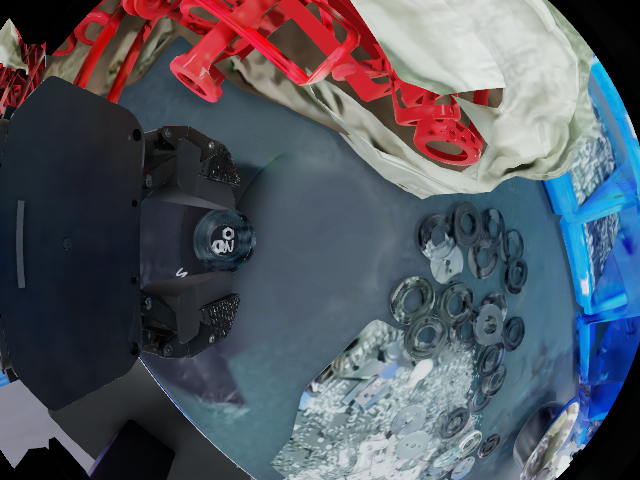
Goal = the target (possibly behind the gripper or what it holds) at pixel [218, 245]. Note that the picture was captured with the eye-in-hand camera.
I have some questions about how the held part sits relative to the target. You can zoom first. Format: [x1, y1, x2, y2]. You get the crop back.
[180, 190, 280, 290]
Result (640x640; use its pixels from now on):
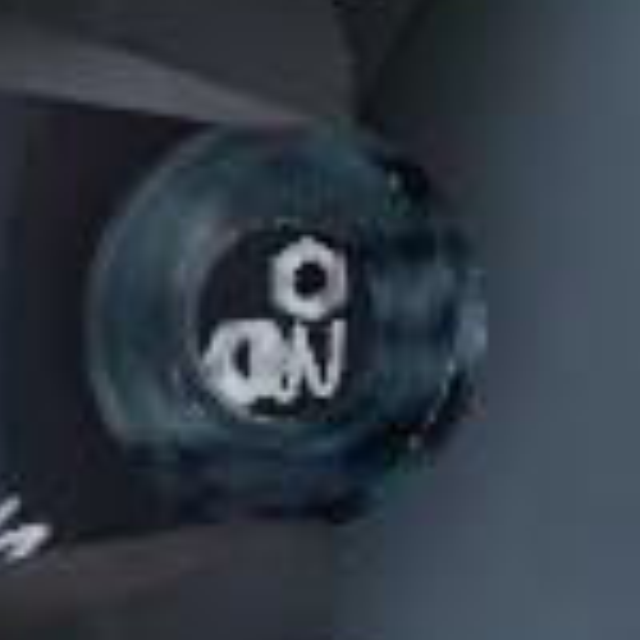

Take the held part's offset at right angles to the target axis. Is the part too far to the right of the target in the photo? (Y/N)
Y

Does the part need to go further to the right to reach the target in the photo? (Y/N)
N

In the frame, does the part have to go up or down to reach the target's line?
It has to go down in the frame.

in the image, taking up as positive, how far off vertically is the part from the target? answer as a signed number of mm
+4.0 mm

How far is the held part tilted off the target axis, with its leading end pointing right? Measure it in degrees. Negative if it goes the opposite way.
4

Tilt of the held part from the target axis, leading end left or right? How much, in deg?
right, 4 degrees

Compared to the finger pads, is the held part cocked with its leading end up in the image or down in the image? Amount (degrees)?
Unclear from this view: probably between 22 degrees up and 8 degrees down. I'd look again from closer, or from another side.

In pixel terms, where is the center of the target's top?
(245, 356)

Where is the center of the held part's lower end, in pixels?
(288, 322)

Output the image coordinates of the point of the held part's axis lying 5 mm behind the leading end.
(278, 321)

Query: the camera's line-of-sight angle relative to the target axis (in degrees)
10 degrees

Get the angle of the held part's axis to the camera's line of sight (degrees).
13 degrees

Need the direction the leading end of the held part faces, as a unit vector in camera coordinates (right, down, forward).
[-0.13, 0.02, 0.99]

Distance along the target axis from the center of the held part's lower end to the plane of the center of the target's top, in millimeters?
Can't tell exactly from nearly end-on: probably 0 to 6 mm. A look from the side would help.

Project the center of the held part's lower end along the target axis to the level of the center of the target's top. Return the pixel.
(292, 323)
